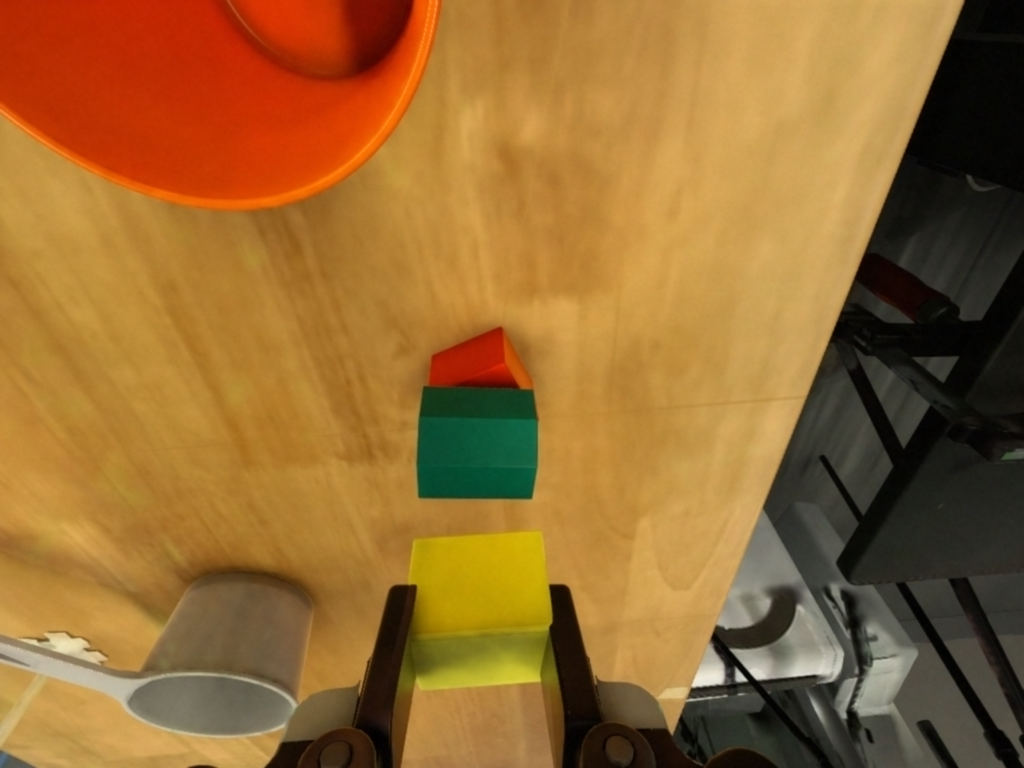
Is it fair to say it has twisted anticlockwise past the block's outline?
Yes
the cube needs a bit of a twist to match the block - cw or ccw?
cw
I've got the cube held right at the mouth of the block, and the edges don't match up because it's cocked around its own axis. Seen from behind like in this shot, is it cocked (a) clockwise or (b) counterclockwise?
b
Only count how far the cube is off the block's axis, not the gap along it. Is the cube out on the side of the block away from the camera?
Yes
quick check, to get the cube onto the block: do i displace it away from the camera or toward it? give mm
toward the camera, 4.4 mm
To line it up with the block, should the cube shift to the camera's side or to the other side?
the camera's side
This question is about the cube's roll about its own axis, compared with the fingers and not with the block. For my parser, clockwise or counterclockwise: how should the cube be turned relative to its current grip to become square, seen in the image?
clockwise
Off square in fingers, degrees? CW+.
-6°
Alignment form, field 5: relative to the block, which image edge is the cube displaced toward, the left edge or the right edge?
Right edge
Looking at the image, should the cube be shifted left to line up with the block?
Yes
